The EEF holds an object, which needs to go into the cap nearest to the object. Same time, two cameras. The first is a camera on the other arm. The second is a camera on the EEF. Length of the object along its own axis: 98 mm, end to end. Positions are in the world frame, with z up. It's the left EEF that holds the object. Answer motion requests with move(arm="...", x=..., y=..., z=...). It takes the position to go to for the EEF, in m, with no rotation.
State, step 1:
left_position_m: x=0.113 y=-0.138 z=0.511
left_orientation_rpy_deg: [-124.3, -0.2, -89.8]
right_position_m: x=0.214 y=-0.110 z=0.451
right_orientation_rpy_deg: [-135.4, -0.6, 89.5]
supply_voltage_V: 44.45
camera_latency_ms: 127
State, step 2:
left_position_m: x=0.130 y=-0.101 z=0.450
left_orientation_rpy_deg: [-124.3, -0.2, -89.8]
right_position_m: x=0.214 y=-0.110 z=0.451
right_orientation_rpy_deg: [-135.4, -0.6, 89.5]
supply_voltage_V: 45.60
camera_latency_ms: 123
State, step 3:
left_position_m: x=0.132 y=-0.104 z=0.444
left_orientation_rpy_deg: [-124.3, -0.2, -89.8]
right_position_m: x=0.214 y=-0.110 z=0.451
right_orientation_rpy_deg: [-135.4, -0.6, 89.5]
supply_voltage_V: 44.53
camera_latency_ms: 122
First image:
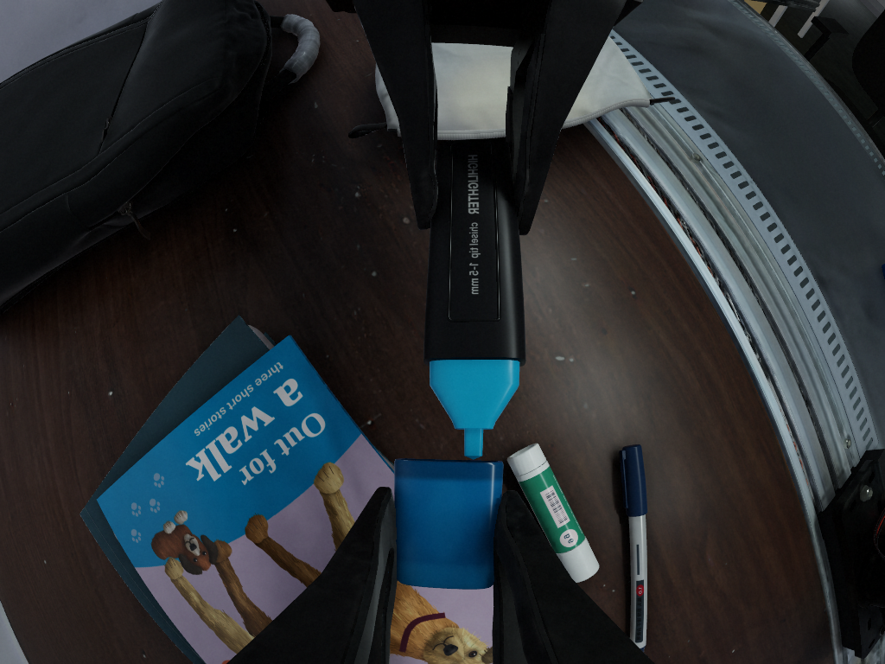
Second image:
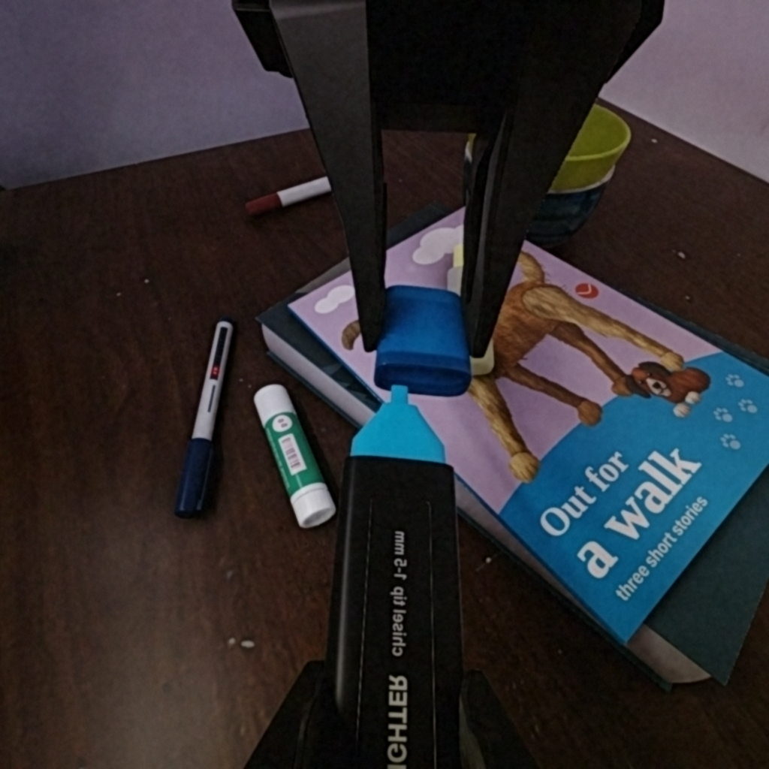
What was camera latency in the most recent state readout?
122 ms
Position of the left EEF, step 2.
x=0.130 y=-0.101 z=0.450
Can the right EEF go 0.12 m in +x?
move(arm="right", x=0.334, y=-0.110, z=0.451)
